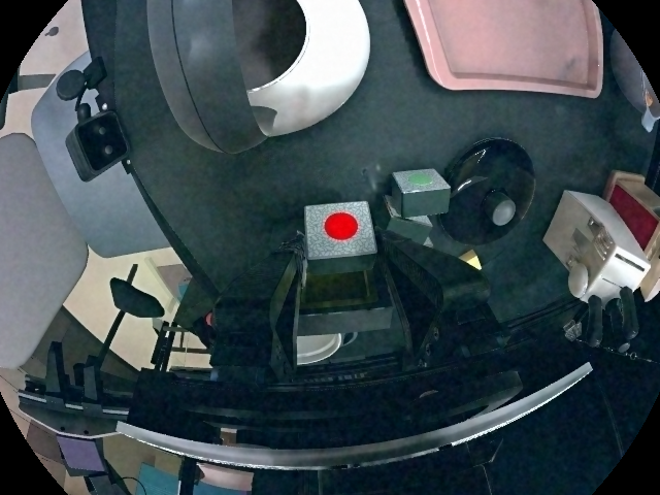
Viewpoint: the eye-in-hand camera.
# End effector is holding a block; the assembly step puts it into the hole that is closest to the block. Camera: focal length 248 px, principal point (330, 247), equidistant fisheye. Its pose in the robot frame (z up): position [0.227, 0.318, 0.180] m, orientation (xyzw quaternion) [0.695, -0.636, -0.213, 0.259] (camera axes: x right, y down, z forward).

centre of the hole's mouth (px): (334, 276)
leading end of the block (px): (338, 247)
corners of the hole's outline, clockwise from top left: (303, 258), (362, 252), (371, 297), (300, 303)
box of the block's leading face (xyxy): [307, 222, 374, 276]
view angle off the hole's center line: 44 degrees
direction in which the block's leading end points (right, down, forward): [0.01, 0.53, 0.85]
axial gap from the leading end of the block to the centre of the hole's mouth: 13.5 mm
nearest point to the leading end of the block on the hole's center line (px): (332, 260)
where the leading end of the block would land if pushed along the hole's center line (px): (340, 263)
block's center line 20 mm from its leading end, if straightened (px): (336, 220)
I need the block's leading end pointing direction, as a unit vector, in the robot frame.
[-0.94, -0.12, -0.32]
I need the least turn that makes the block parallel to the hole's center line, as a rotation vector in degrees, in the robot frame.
[-4, 18, 4]
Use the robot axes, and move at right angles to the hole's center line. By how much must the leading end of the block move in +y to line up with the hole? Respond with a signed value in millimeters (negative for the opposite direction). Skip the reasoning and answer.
4.3
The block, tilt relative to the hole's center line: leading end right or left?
left
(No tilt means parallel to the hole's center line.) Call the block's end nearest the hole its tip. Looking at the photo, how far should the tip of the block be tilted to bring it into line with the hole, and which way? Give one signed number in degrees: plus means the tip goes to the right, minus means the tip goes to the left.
4°
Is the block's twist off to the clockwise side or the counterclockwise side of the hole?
counterclockwise
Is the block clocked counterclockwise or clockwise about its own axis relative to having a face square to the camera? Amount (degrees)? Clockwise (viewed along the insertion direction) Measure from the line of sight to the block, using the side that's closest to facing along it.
counterclockwise, 8 degrees
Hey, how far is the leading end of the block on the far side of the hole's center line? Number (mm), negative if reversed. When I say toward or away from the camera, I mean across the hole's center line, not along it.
11.1
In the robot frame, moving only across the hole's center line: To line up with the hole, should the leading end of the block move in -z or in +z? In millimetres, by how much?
+z, 11.2 mm
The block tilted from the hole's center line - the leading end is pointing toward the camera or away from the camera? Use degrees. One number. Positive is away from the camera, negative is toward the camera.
19
